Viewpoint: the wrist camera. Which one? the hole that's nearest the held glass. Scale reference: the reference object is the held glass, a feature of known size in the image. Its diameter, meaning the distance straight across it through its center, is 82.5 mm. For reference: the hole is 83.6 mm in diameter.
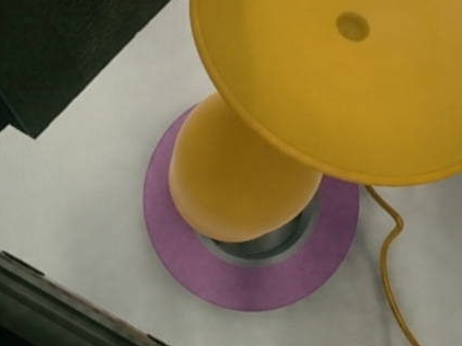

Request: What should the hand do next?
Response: Tilt the held glass's tail end 2° to the left and 11° toward the bottom of the picture, pivoting on its leading end. Shift the held glass 16.3 mm to the right and 13.1 mm toward the bottom of the picture. Then push it straight in.
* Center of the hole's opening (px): [254, 196]
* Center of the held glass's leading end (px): [232, 176]
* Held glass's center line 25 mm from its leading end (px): [239, 167]
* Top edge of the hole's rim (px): [253, 135]
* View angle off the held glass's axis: 16°
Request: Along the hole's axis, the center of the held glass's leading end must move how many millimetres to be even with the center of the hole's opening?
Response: Can't tell exactly when looking along the axis: about 0 to 15 mm. A look from the side would settle it.
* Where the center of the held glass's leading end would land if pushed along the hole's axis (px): [230, 176]
